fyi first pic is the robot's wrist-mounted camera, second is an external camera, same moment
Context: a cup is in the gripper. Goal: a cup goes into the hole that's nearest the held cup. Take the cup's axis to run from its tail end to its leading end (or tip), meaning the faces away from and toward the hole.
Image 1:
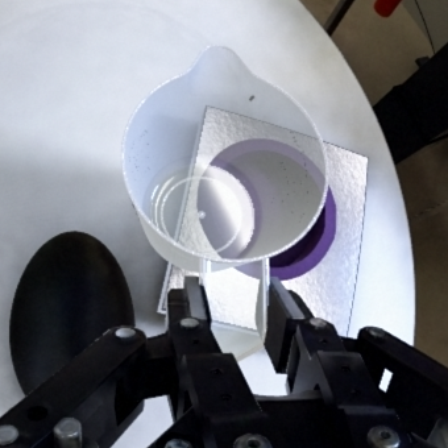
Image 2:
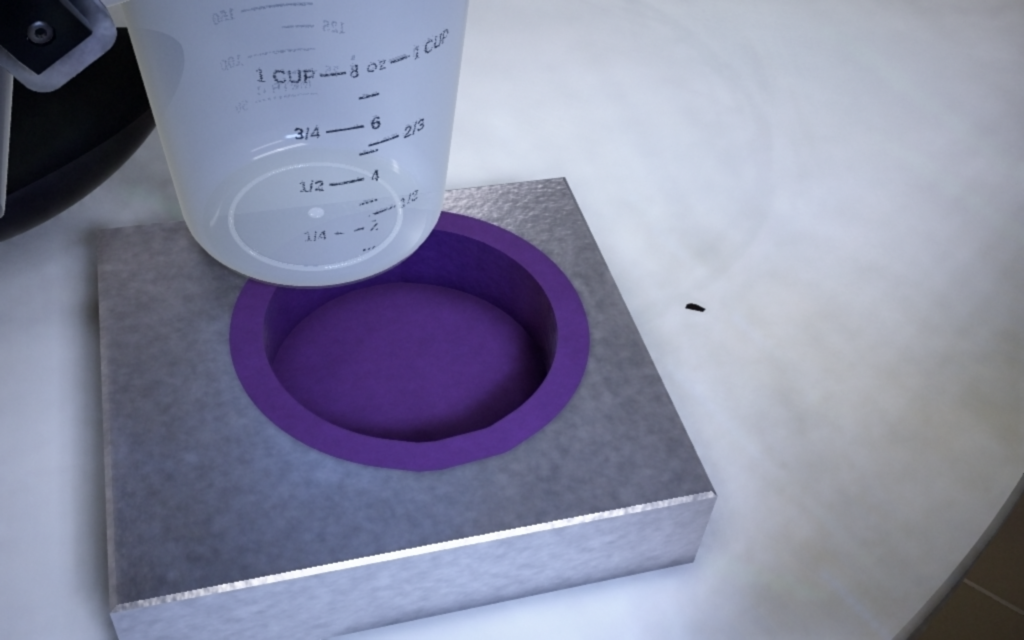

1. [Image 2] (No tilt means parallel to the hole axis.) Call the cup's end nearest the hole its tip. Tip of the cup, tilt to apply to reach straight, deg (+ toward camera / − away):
-3°

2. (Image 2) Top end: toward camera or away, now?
away

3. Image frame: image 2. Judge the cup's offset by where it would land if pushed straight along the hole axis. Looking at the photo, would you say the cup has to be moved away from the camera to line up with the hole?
No

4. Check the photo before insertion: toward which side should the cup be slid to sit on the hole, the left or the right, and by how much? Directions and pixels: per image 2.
The right, 24.0 mm

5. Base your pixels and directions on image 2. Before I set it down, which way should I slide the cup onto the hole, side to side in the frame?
Right
